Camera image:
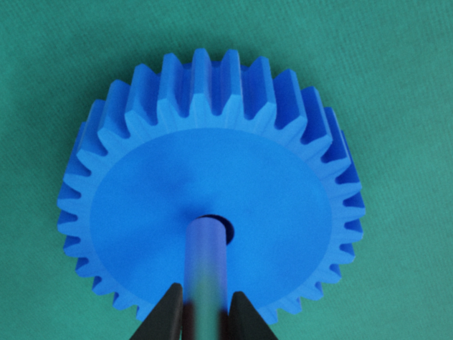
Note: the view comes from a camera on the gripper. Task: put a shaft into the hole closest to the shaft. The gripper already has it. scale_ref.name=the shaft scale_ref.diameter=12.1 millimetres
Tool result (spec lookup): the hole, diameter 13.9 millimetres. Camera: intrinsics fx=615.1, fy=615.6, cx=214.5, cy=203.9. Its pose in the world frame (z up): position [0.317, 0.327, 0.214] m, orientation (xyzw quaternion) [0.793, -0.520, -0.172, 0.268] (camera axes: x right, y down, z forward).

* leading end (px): [205, 231]
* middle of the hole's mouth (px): [211, 232]
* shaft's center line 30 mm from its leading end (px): [205, 309]
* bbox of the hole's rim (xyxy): [189, 215, 232, 249]
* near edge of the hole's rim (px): [211, 215]
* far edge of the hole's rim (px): [210, 249]
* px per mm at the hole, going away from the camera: 2.4
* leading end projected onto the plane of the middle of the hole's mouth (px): [205, 217]
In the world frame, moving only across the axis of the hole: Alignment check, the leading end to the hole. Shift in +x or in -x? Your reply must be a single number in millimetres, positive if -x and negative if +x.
5.3
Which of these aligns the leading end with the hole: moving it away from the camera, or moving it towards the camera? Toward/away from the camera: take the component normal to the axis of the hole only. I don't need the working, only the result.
away
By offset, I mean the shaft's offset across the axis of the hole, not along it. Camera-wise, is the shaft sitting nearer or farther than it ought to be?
nearer
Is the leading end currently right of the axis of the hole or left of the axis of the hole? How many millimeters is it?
left, 1.6 mm
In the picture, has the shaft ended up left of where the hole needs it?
Yes
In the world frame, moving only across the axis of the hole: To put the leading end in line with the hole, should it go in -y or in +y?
-y
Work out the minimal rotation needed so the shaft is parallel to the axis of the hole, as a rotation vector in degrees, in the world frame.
[-2, 4, 0]
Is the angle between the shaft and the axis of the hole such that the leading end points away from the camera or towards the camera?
towards
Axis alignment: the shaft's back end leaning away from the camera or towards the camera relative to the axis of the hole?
away
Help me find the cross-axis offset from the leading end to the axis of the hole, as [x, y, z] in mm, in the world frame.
[-5.3, -4.0, 0.0]
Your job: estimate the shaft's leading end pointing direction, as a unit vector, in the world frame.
[0.07, 0.03, -1.00]
